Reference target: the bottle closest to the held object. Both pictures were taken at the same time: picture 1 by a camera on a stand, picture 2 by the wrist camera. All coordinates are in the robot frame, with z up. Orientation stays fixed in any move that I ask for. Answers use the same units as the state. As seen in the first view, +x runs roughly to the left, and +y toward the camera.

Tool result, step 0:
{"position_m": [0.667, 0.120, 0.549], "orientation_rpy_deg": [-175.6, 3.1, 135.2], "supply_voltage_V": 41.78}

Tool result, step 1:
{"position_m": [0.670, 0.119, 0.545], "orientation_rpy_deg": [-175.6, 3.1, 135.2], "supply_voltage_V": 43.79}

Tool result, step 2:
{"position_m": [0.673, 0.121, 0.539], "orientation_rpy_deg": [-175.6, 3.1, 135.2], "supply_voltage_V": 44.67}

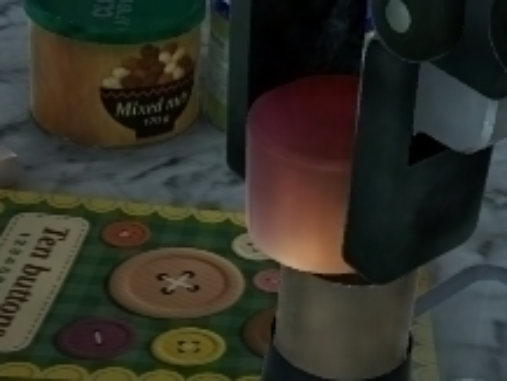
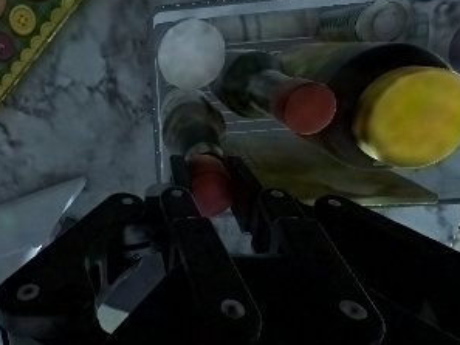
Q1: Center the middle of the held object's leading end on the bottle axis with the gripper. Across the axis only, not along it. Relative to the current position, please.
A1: [-0.004, 0.001, 0.000]
